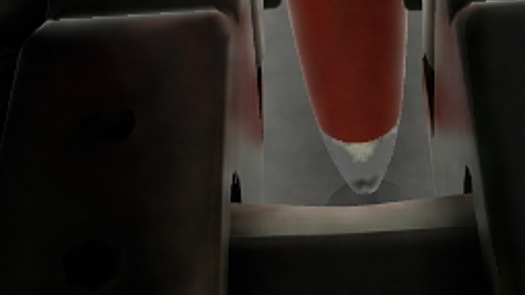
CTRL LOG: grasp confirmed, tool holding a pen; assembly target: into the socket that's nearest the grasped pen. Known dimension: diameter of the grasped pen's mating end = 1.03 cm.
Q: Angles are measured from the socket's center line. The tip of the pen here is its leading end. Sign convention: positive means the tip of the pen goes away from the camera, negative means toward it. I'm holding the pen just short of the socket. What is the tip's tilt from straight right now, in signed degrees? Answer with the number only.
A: -6.0
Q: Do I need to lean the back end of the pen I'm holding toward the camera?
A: Yes.
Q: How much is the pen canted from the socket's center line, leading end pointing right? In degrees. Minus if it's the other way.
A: -1.2
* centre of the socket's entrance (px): [369, 218]
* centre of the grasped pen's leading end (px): [365, 185]
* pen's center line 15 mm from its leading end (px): [357, 108]
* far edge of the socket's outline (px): [363, 178]
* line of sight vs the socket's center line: 29.5°
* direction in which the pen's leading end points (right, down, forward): [0.07, 0.72, 0.69]
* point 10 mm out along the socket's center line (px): [363, 177]
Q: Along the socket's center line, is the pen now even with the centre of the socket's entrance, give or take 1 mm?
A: no
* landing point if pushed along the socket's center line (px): [369, 215]
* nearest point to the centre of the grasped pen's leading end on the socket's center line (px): [365, 188]
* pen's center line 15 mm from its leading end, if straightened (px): [356, 119]
